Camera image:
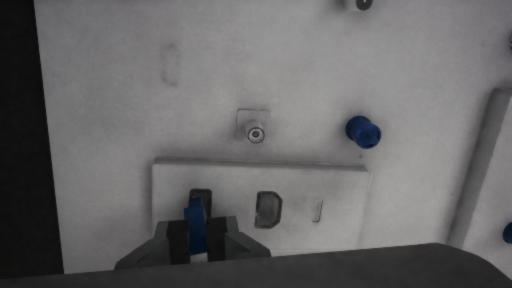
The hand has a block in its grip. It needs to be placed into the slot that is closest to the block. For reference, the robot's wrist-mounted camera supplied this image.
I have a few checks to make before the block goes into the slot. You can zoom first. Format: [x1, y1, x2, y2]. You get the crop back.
[140, 150, 240, 250]
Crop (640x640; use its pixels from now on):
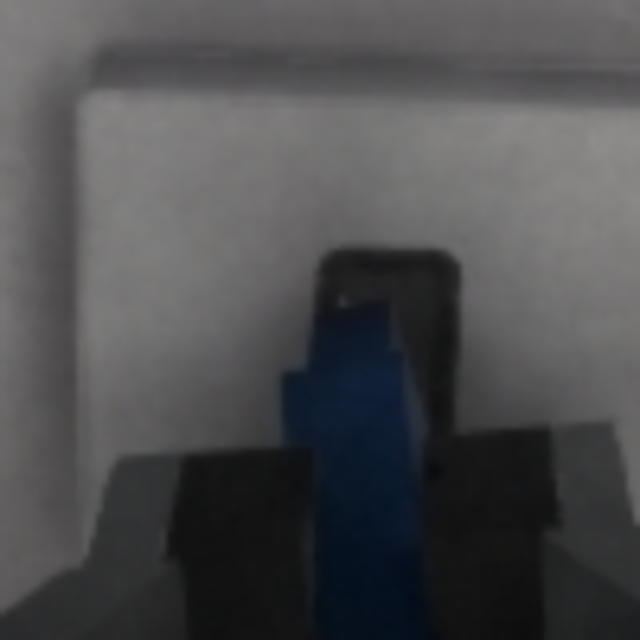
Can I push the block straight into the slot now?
No. Tilt the block's rear end 5° towards the camera, pivoting on its leading end. Roll it 15° clockwise, as seen from its rear end. Then slide it straight in.
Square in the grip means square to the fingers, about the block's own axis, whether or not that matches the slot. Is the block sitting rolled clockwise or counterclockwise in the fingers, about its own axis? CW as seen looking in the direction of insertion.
Counterclockwise
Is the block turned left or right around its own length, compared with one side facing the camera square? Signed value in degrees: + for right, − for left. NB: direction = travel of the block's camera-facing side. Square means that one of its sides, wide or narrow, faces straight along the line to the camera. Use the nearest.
-15
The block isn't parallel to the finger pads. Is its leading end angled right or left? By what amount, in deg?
0°
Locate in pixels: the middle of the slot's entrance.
(384, 377)
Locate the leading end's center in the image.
(377, 393)
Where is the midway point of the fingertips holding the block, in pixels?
(378, 511)
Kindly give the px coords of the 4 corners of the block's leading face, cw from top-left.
(310, 313), (390, 295), (441, 470), (365, 487)
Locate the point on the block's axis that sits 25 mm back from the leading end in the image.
(371, 596)
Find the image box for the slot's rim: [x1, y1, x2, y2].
[336, 271, 434, 478]
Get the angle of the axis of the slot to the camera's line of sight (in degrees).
30°
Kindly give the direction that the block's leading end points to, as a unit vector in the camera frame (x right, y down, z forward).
[-0.13, -0.42, 0.90]
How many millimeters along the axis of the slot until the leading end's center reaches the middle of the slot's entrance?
2 mm
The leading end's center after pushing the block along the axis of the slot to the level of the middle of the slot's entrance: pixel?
(378, 379)
